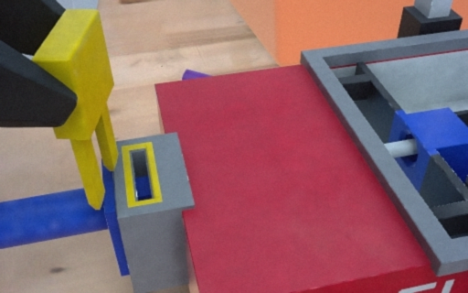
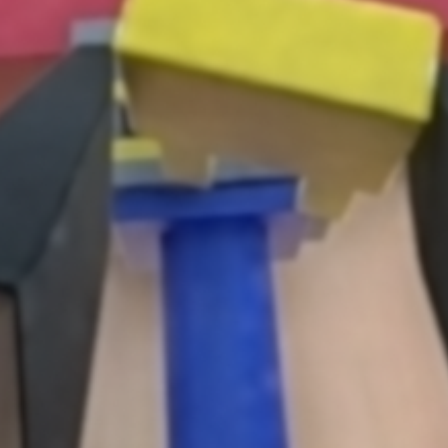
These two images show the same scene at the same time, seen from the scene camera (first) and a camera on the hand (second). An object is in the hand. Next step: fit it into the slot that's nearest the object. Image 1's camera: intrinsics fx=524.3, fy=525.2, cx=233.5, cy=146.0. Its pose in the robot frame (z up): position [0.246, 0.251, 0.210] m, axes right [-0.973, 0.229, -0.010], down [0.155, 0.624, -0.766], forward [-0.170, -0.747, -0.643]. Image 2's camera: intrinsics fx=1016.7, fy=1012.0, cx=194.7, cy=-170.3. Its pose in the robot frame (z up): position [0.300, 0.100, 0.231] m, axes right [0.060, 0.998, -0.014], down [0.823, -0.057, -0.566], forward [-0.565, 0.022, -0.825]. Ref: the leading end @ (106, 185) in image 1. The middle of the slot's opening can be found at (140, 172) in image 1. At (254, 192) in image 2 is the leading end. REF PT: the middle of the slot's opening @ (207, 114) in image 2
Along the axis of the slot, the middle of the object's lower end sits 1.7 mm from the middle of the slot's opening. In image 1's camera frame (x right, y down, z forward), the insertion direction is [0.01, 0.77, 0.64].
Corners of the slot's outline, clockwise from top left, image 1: (128, 149), (145, 147), (153, 197), (135, 200)
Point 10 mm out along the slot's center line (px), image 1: (137, 151)
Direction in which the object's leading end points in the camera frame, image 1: [0.03, 0.76, 0.65]
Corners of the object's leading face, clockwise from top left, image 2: (174, 163), (339, 204), (336, 222), (170, 180)
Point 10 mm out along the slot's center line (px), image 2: (206, 91)
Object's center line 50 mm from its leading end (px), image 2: (271, 72)
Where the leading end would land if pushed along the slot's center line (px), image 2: (253, 195)
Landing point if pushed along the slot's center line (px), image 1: (107, 189)
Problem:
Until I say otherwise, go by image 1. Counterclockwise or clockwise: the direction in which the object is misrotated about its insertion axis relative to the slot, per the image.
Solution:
clockwise
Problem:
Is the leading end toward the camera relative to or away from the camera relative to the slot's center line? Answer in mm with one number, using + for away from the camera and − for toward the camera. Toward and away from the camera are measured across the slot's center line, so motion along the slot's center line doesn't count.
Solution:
-5
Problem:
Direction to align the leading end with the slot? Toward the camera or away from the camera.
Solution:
Away
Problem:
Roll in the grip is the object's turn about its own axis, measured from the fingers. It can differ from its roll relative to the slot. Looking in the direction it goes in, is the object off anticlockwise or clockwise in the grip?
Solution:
clockwise
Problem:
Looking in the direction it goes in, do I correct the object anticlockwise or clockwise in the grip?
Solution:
anticlockwise
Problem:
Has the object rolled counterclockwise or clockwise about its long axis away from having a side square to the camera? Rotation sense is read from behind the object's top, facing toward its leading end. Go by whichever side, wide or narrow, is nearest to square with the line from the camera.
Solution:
Clockwise
